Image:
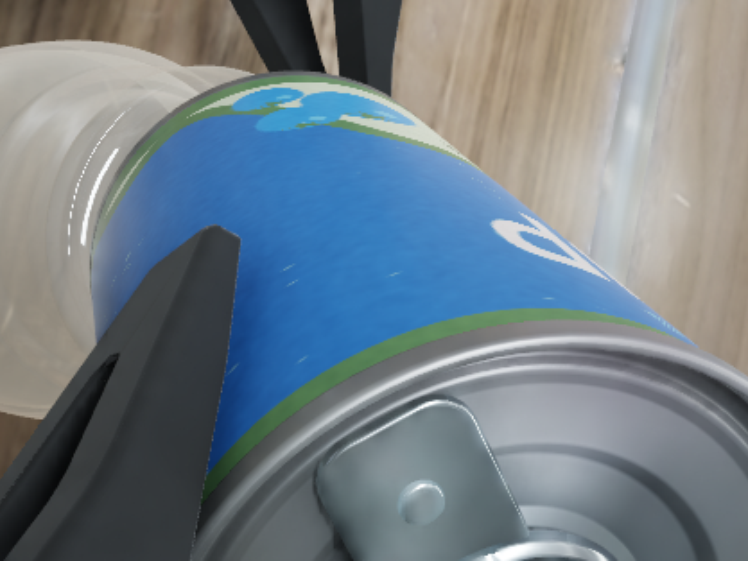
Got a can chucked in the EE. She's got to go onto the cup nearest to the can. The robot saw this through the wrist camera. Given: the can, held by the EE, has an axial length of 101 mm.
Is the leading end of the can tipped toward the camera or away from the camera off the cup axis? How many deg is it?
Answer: Away, 15°
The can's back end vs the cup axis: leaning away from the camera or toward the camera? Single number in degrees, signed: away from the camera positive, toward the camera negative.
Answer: -15
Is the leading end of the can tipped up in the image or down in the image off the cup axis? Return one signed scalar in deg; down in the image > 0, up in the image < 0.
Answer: -20
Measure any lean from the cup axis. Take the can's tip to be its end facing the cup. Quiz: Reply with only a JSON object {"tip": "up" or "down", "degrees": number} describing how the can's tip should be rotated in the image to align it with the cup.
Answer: {"tip": "down", "degrees": 20}
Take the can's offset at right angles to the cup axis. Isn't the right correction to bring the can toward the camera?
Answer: Yes
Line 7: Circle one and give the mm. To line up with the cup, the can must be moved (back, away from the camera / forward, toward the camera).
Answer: Forward, toward the camera, 4.4 mm
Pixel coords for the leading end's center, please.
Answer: (285, 259)
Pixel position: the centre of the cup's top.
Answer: (221, 236)
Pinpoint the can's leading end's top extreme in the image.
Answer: (316, 71)
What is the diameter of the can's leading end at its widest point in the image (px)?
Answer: 387 px
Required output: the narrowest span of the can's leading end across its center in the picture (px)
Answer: 353 px
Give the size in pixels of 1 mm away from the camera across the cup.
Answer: 5.1
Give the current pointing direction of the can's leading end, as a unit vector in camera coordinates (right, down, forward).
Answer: [-0.21, -0.26, 0.94]
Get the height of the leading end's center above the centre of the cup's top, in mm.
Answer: 16.4 mm
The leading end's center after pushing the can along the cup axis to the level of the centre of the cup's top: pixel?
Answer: (242, 255)
